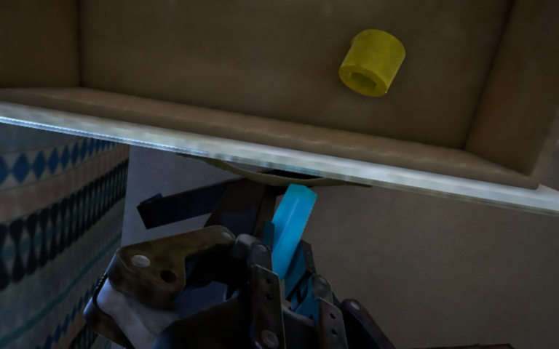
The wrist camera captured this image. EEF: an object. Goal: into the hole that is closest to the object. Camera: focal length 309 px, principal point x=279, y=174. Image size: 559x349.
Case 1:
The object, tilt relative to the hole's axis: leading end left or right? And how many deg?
4° left

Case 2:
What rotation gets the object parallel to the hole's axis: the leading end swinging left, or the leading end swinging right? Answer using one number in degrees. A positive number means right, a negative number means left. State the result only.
4

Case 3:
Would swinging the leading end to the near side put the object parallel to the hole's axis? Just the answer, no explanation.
yes

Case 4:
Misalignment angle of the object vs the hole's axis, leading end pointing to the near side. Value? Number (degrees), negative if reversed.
-21

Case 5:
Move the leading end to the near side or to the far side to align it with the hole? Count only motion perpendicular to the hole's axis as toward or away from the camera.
far side

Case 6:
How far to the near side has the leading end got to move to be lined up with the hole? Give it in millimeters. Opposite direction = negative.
-2.5

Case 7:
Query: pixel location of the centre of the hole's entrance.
x=361, y=81

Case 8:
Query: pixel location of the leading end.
x=303, y=191

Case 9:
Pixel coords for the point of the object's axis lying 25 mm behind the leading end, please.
x=289, y=223

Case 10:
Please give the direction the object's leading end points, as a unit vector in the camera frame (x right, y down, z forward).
[0.39, -0.80, 0.46]

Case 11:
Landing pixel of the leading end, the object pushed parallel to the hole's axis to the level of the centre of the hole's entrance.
x=362, y=80

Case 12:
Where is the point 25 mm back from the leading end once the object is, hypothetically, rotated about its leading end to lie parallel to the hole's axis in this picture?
x=286, y=223

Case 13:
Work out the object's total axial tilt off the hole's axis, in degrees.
22
